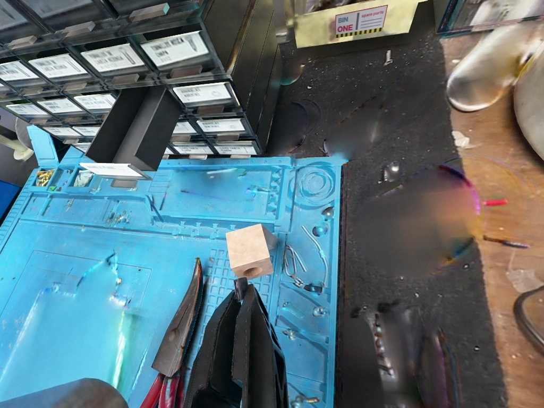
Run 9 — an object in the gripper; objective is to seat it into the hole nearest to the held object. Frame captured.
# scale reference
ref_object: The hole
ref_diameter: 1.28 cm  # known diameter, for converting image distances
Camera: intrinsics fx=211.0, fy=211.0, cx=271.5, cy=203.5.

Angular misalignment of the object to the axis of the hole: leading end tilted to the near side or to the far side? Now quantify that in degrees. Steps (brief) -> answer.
Leading end at (240, 279)
10 mm back along its center line: (243, 296)
If it were straight, that would be at (242, 295)
The difference has a component of 1.0 px to the far side
At about 0.53 px/mm, that's 1.0 / 0.53 = 1.9 mm
Its tail end leans asin(1.9 / 10) = 11° that way, so its leading end points to the near side
So: Near side, 11 deg

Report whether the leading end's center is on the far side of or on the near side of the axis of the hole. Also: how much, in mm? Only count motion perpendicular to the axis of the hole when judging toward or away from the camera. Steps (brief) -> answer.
Leading end at (240, 279), hole at (252, 271)
Gap along the axis ≈ 3.1 mm
Pushed straight in, it lands at (239, 274)
Its miss has a component of 0.3 px to the near side
Scale that way ≈ 0.62 px/mm
Offset = 0.3 / 0.62 = 0.5 mm
So: Near side, 0.5 mm

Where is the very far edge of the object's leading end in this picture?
(240, 280)

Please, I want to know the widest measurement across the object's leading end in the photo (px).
14 px

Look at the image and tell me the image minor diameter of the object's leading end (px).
3 px

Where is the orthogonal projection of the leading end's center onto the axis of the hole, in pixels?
(253, 276)
